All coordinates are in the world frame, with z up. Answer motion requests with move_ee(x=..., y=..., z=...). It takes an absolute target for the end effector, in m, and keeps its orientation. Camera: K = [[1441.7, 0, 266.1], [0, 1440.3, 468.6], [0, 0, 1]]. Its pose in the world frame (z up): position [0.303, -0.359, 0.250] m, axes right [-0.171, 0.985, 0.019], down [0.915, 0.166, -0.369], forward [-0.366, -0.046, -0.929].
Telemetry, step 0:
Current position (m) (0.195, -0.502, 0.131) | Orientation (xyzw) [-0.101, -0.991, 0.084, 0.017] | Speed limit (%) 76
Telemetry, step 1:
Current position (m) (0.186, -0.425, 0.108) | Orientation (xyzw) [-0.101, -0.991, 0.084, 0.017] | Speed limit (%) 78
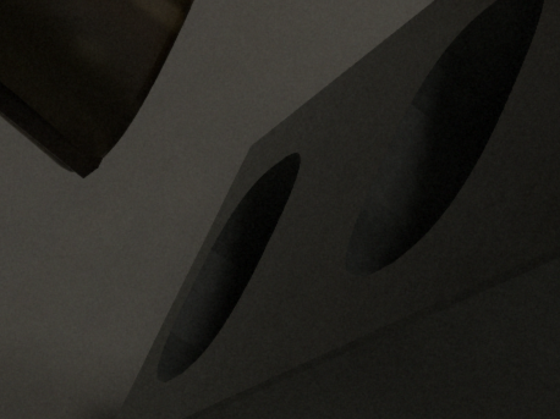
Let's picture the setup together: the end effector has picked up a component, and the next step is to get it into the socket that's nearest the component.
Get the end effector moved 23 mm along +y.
move_ee(x=0.186, y=-0.402, z=0.108)
